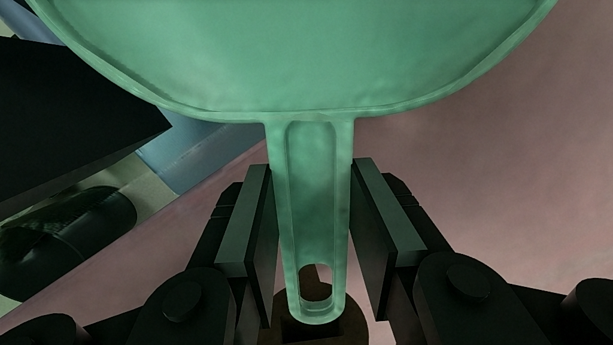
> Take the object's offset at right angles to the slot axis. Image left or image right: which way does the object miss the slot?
Image right
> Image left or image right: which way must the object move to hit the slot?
Image left
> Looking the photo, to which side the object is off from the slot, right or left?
Right
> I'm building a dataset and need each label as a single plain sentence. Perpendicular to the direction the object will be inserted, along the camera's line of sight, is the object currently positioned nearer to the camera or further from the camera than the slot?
It is positioned nearer to the camera.
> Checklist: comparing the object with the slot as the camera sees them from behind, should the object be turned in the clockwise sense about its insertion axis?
No
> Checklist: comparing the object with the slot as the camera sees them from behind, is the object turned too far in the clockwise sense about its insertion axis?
Yes
